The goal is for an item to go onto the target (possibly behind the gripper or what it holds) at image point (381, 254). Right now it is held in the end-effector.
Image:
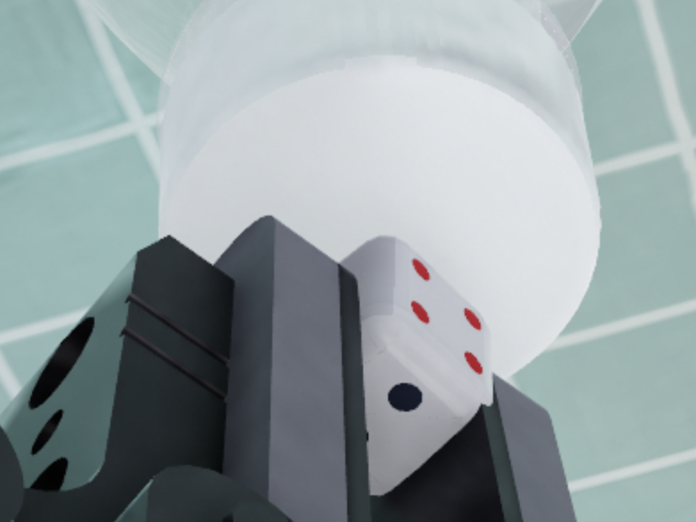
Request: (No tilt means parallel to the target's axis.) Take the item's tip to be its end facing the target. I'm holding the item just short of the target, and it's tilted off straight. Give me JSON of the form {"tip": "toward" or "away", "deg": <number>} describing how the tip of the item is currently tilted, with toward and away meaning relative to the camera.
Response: {"tip": "away", "deg": 5}

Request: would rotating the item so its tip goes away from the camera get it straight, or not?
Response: no

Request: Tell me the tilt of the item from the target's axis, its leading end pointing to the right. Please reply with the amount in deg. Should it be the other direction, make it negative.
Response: 4

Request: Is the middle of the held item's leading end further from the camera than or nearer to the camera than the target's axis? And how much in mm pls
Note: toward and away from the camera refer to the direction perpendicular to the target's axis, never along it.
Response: further, 2.3 mm

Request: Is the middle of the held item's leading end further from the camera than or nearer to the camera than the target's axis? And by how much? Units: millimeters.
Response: further, 2.3 mm

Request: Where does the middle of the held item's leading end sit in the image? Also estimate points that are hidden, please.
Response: [382, 316]

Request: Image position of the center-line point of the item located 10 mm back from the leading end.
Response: [378, 403]

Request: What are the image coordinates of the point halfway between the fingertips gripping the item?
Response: [308, 465]

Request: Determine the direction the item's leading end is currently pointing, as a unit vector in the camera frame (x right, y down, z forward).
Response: [0.03, -0.53, 0.85]

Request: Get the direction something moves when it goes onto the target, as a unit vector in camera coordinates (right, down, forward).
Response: [-0.04, -0.59, 0.81]

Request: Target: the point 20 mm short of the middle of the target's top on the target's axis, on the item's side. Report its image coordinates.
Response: [398, 448]

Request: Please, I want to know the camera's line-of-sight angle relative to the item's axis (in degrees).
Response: 33 degrees

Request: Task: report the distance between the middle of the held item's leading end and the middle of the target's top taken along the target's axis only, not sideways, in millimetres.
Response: 3.9 mm

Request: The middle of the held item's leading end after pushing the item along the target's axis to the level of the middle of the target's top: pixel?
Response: [379, 281]
